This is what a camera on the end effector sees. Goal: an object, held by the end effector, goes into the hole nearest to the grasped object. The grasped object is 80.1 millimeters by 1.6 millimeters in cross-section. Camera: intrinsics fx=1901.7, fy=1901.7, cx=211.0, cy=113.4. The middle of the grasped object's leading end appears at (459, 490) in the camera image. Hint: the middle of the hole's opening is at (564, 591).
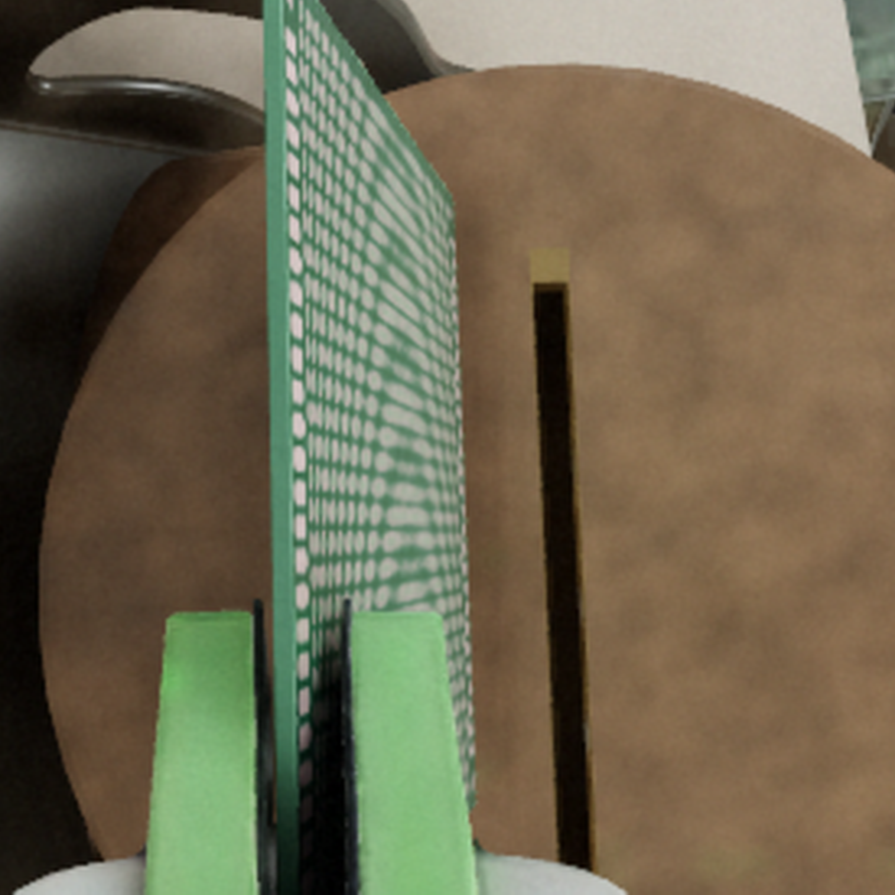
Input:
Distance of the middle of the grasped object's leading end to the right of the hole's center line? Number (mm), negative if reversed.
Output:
-13.7
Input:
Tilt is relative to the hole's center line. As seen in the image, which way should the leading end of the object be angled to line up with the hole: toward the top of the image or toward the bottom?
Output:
top
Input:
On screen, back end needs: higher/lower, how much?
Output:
Lower, 2°
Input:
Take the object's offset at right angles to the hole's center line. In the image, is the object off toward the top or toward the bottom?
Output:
Top
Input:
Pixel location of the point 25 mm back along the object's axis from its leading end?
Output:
(436, 486)
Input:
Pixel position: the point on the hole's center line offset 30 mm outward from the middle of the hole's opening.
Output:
(574, 608)
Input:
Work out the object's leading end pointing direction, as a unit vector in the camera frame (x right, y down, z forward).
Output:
[0.23, 0.21, 0.95]
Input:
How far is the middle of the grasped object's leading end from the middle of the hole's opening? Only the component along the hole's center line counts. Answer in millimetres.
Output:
Can't tell exactly from nearly end-on: about 0 to 21 mm. A side view would settle it.
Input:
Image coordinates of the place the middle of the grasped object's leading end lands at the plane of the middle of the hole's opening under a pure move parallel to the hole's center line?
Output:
(459, 490)
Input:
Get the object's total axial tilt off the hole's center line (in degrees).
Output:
6
